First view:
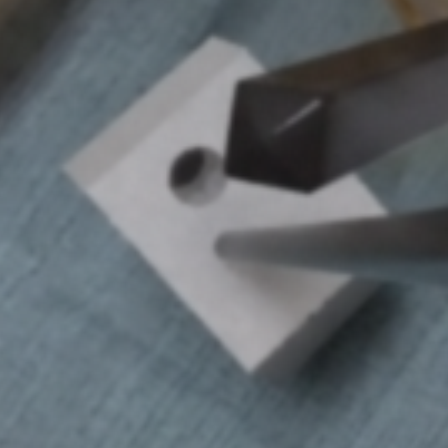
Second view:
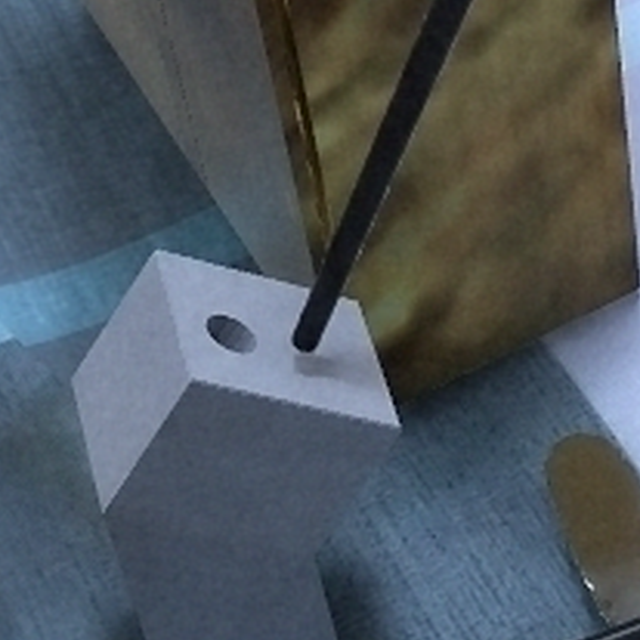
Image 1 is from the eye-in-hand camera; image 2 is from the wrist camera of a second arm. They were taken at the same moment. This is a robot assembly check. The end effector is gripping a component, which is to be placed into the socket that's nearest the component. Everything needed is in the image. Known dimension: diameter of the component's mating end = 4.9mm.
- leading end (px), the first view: (227, 246)
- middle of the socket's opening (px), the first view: (198, 176)
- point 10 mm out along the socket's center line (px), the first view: (210, 185)
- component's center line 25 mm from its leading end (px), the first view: (258, 246)
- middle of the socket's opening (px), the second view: (231, 334)
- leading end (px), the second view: (302, 346)
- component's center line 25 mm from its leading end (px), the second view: (356, 222)
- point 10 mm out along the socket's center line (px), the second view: (261, 289)
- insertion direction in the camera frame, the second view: [-0.56, 0.76, 0.34]
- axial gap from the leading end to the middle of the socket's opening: 3.8 mm
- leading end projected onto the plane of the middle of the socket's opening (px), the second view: (291, 362)
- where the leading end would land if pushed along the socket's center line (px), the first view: (222, 242)
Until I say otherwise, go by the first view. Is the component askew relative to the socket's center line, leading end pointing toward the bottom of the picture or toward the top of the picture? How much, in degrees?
9° down
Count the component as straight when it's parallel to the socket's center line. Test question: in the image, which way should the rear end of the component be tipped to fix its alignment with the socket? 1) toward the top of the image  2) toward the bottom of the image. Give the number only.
2
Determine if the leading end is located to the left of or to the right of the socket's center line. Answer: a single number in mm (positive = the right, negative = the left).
3.8
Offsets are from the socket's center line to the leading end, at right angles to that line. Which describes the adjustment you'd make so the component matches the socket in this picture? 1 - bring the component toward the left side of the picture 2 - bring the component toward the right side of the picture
1
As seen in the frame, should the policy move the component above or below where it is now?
Above
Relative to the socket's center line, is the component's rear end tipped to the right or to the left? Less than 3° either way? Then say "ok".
ok
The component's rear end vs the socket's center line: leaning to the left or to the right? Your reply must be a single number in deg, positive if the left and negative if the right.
1
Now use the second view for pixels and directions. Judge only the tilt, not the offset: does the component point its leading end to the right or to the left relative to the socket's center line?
right
